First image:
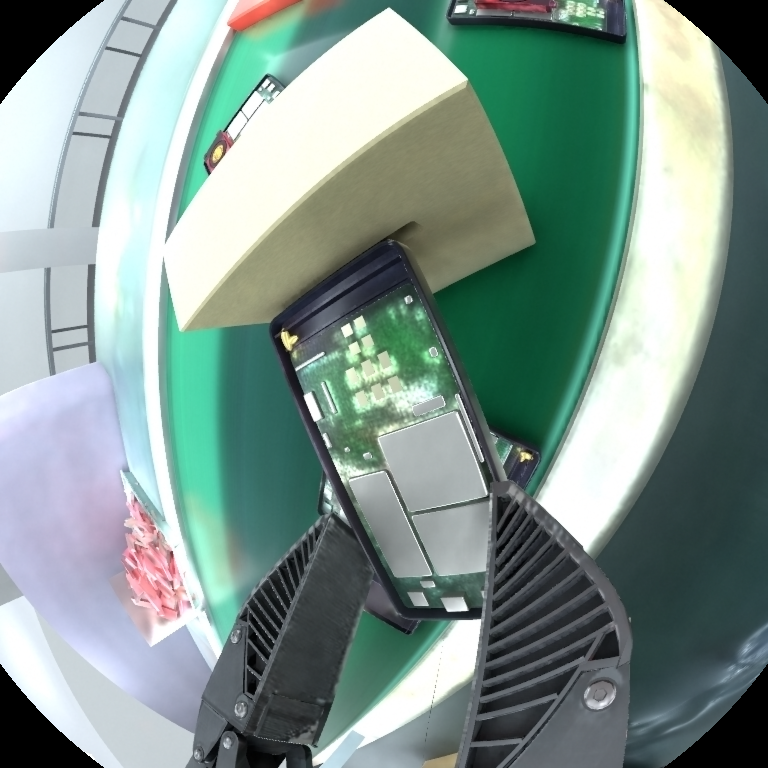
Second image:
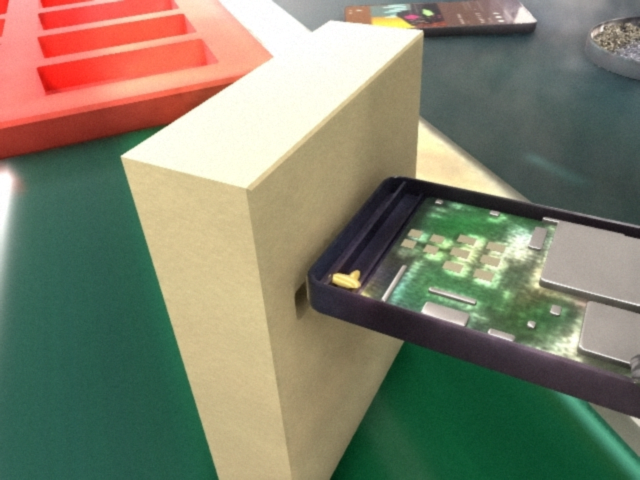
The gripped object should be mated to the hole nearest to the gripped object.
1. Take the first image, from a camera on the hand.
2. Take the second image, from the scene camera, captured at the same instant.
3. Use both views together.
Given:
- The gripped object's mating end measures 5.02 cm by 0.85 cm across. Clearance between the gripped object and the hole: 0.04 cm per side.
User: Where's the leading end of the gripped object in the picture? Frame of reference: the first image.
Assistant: (328, 283)
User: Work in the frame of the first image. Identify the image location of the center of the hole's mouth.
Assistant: (348, 270)
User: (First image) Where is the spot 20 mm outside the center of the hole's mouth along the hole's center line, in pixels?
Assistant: (374, 331)
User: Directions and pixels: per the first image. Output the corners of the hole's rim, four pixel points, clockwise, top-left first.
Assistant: (283, 310), (412, 220), (426, 228), (303, 309)
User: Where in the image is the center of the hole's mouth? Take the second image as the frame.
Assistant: (345, 245)
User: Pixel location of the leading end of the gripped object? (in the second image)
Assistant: (349, 233)
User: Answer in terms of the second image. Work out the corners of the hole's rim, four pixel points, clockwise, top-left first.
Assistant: (384, 181), (384, 208), (297, 323), (294, 294)
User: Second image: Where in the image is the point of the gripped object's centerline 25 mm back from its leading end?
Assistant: (450, 259)
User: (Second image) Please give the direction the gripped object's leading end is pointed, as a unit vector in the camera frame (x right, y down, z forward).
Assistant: [-0.89, -0.24, 0.39]
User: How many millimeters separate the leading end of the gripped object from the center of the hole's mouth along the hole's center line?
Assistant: 3.0 mm
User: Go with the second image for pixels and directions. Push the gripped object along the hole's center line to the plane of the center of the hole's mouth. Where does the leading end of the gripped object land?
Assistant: (338, 230)
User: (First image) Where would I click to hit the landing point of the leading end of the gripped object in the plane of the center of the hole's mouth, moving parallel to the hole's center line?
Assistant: (324, 274)
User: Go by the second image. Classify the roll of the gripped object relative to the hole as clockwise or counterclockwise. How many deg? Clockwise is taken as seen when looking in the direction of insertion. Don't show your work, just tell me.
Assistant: 2° clockwise
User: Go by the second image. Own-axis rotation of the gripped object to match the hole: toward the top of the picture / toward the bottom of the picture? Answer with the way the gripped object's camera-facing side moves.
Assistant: down
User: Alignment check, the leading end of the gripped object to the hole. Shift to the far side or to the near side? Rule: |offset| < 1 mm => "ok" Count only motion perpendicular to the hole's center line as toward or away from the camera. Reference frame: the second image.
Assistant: far side
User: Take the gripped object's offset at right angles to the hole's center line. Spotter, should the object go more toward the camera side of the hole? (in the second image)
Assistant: No
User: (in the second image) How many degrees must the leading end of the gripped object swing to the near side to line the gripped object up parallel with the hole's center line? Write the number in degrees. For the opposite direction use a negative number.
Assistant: -1
